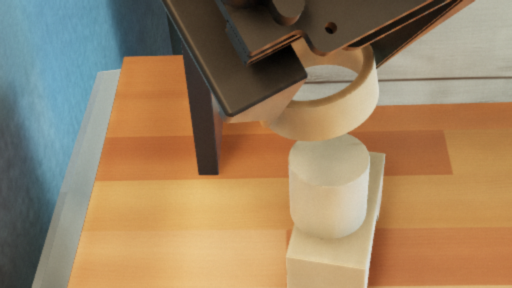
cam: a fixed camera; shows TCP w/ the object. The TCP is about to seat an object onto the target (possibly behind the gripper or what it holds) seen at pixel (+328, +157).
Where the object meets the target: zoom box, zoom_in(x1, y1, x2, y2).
zoom_in(190, 0, 400, 210)
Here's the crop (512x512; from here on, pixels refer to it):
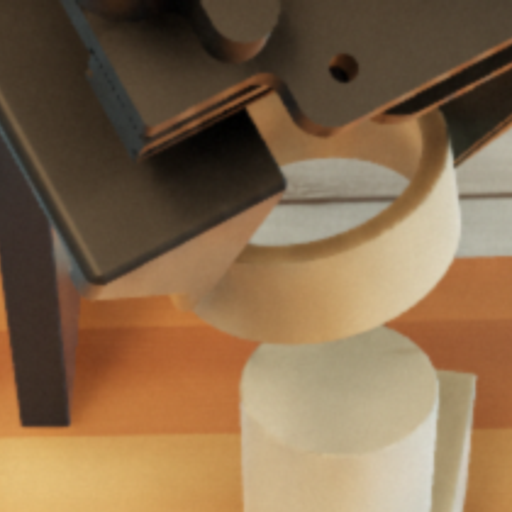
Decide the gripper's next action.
Swing the object's upper end 8.9 deg right and 3.0 deg away from the camera, pivoting on its lower end. Move the object 3.8 mm right and 2.1 mm towards the camera. Then guide it straight on.
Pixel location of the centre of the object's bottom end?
[313, 239]
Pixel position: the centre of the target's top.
[338, 383]
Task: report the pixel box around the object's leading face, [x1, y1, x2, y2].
[170, 142, 461, 346]
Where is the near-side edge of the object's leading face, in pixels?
[312, 345]
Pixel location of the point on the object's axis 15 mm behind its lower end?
[295, 156]
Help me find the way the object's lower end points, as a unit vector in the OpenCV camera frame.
[0.21, 0.68, 0.70]
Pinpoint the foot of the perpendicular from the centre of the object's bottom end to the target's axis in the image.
[341, 249]
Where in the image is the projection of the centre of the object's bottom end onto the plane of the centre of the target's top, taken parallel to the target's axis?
[312, 372]
